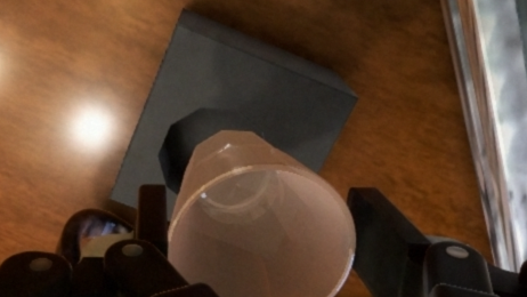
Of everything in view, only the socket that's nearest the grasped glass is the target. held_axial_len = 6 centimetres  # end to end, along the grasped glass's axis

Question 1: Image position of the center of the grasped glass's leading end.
[232, 173]
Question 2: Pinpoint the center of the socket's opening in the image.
[213, 160]
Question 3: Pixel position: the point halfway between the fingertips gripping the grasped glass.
[253, 209]
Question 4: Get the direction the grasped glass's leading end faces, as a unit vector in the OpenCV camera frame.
[-0.05, -0.35, 0.94]
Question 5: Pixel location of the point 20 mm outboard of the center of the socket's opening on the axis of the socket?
[214, 179]
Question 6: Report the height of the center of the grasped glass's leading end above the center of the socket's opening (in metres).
0.0287 m
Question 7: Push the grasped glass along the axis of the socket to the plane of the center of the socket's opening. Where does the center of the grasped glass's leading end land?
[229, 146]
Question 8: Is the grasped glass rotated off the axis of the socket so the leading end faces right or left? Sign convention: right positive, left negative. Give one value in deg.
-6
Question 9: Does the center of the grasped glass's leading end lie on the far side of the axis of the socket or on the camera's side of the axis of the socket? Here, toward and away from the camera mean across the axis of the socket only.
camera's side
